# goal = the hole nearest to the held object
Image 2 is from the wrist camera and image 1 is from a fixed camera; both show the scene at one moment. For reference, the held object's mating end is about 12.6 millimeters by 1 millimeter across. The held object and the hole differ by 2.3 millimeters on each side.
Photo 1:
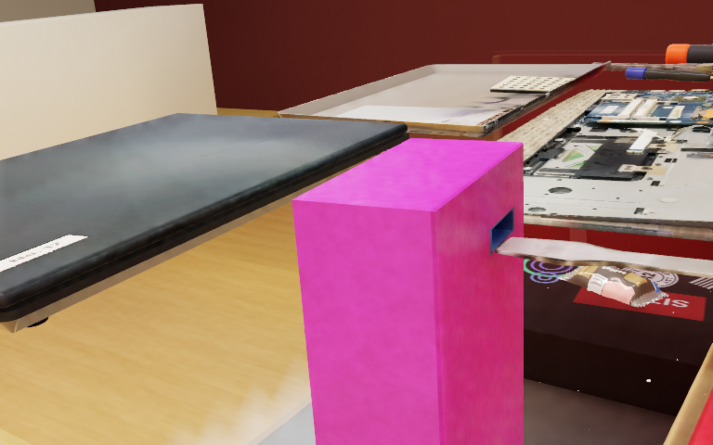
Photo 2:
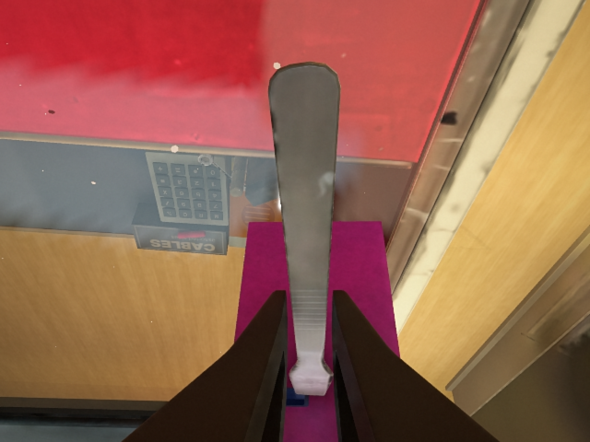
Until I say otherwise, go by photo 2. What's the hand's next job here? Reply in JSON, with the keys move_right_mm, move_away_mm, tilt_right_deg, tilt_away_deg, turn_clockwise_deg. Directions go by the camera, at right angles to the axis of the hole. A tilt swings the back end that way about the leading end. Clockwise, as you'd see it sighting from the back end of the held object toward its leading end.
{"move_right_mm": -10.6, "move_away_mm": 1.4, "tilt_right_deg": 0, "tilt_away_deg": -1, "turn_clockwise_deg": -1}
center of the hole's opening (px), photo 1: (502, 229)
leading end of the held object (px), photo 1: (499, 244)
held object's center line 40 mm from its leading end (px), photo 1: (686, 265)
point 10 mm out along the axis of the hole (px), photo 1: (543, 233)
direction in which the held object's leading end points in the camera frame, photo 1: [-0.89, -0.10, 0.45]
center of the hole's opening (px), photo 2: (279, 396)
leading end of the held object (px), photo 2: (310, 394)
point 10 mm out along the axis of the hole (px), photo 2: (278, 385)
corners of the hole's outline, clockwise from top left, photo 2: (256, 388), (304, 388), (304, 405), (254, 404)
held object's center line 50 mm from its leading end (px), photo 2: (308, 321)
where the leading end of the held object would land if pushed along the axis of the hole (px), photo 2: (310, 397)
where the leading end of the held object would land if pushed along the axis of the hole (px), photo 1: (489, 243)

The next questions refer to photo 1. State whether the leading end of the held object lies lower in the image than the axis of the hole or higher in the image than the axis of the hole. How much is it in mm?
lower, 4 mm

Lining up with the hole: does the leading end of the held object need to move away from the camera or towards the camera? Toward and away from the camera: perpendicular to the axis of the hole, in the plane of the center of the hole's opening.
away

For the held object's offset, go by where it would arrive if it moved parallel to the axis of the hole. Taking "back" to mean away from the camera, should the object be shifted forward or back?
back
